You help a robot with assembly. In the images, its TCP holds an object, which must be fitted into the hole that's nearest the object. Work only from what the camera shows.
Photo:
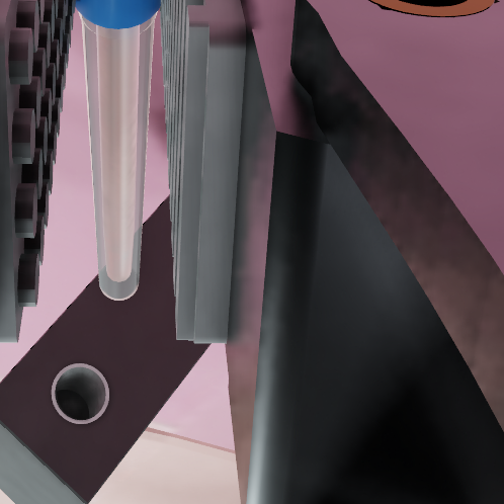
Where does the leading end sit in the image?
(119, 283)
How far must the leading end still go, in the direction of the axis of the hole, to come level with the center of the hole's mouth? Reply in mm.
32.1 mm
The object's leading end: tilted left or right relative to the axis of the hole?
Right
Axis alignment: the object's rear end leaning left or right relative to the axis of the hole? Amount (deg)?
13 degrees left
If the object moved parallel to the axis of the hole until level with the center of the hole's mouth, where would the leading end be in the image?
(82, 342)
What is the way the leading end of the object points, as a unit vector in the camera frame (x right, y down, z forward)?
[-0.02, 0.58, 0.81]
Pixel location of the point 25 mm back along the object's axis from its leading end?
(118, 222)
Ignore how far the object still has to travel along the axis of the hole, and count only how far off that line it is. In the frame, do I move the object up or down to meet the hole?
down
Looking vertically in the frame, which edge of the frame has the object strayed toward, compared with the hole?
The top edge
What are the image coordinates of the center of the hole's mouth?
(80, 393)
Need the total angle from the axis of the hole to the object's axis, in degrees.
13
